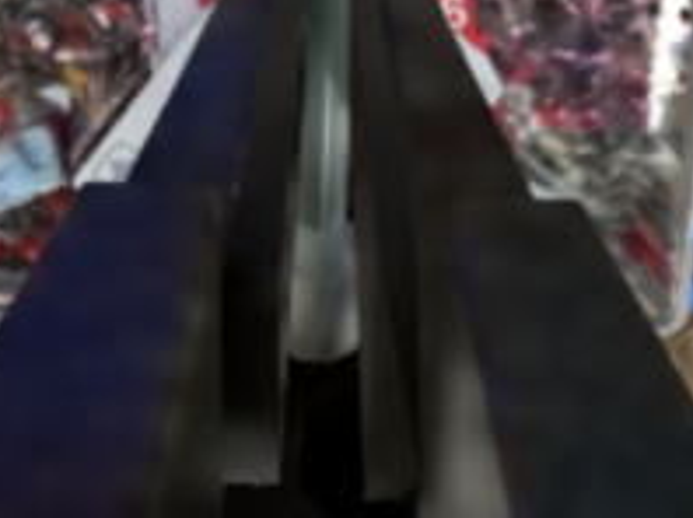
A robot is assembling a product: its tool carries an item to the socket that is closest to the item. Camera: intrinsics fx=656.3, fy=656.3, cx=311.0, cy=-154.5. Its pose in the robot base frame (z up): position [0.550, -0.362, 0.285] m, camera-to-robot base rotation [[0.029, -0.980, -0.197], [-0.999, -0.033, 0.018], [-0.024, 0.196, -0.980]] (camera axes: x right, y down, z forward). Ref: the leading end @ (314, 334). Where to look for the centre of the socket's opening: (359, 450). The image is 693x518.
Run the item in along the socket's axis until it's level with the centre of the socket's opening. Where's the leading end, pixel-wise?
(311, 400)
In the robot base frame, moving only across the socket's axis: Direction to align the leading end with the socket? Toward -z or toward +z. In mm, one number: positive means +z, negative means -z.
4.7
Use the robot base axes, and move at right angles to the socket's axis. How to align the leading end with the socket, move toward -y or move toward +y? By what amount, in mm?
-y, 5.2 mm
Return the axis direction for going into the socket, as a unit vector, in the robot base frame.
[-1.00, 0.02, 0.00]
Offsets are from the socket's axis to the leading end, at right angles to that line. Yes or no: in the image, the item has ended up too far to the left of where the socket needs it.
Yes
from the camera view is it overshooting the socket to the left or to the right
to the left
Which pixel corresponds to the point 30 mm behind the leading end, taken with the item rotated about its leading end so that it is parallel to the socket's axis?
(329, 81)
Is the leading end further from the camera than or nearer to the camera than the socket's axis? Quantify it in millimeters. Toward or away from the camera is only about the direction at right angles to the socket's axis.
Further, 4.3 mm
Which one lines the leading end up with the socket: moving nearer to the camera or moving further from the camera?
Nearer
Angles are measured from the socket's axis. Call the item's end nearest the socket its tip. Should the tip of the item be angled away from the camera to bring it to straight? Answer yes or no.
yes
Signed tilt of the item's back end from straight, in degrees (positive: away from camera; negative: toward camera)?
+8°
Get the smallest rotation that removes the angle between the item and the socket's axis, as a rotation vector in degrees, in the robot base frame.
[0, -8, 0]
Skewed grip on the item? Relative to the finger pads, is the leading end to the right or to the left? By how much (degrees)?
Left, 1 degree
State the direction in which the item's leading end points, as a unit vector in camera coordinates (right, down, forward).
[-0.05, 1.00, 0.05]
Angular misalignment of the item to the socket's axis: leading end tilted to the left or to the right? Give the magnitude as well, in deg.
Right, 1 degree
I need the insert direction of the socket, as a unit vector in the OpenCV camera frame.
[-0.05, 0.98, 0.20]
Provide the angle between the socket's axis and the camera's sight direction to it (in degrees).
36 degrees
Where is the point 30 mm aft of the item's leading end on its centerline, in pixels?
(329, 61)
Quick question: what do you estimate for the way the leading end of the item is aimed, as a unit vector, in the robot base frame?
[-0.99, 0.02, 0.14]
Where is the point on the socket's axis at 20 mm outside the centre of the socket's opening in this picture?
(372, 286)
